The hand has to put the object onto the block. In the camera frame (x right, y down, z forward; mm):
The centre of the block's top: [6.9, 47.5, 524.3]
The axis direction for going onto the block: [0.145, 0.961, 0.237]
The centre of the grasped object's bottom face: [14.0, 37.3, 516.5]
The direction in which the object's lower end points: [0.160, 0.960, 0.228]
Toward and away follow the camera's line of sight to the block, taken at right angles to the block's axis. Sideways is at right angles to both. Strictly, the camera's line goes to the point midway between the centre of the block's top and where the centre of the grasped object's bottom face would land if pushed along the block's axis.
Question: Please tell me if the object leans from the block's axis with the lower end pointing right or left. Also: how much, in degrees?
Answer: Right, 0.9 degrees
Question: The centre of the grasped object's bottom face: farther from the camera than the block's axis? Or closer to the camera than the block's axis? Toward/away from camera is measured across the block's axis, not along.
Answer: Closer
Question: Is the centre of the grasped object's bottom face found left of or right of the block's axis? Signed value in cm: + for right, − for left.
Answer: 0.87
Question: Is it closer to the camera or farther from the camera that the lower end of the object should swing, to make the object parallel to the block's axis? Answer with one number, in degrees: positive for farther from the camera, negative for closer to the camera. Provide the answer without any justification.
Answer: 0.5
